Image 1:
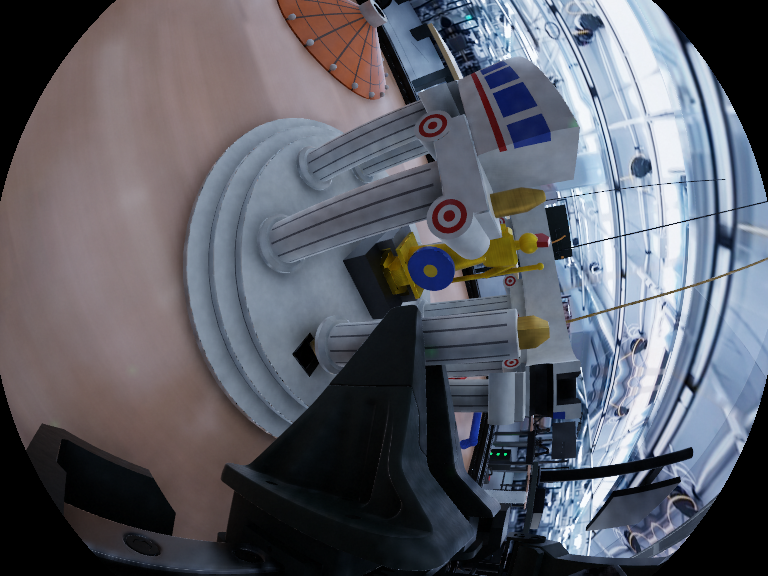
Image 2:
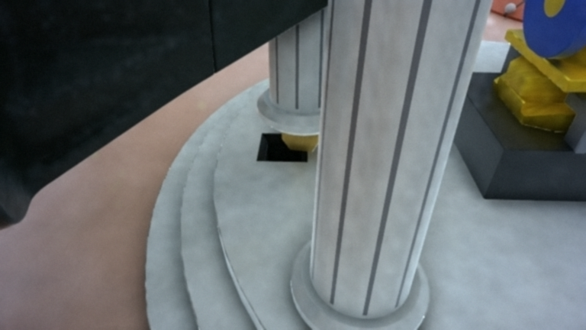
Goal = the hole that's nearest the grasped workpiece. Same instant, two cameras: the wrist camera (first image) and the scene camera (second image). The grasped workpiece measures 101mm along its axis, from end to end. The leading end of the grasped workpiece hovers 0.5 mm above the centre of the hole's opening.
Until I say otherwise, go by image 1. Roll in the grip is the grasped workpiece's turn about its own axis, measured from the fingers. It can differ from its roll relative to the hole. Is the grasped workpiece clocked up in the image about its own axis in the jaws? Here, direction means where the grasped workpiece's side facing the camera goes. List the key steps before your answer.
Across its leading end, its midline runs from (313, 338) to (320, 352)
Square in the fingers, that would run from (311, 341) to (321, 349)
So it's rolled about 29° up in the image
So: Yes
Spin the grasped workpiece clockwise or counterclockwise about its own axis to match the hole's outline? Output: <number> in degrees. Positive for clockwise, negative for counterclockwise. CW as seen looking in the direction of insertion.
-9
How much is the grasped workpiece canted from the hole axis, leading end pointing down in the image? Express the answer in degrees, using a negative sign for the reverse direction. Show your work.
Leading end at (316, 345)
50 mm back along its center line: (408, 342)
If it were straight, that would be at (409, 343)
The difference has a component of 0.7 px up in the image
At about 2.61 px/mm, that's 0.7 / 2.61 = 0.3 mm
Its tail end leans asin(0.3 / 50) = 0° that way
So: 0
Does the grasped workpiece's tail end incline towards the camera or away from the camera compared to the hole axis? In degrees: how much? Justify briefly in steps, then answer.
If it were straight, the grasped workpiece would be seen about 44° from end-on
It's seen about 44° from end-on
Its tail end leans 44 - 44 = 0°
So: 0°
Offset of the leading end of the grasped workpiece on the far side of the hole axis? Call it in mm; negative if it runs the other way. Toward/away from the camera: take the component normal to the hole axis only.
4.1
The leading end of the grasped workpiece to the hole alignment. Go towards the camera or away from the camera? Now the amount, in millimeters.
Towards, 4.1 mm
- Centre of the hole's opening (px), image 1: (309, 354)
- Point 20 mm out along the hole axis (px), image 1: (341, 355)
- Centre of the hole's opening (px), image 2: (283, 146)
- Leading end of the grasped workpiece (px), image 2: (303, 144)
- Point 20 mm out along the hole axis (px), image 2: (281, 88)
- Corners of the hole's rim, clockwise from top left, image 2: (263, 133), (306, 134), (306, 161), (258, 160)
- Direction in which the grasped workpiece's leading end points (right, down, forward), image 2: [0.01, 0.79, 0.61]
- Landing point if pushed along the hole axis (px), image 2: (303, 146)
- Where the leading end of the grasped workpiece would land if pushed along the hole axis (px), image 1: (315, 345)
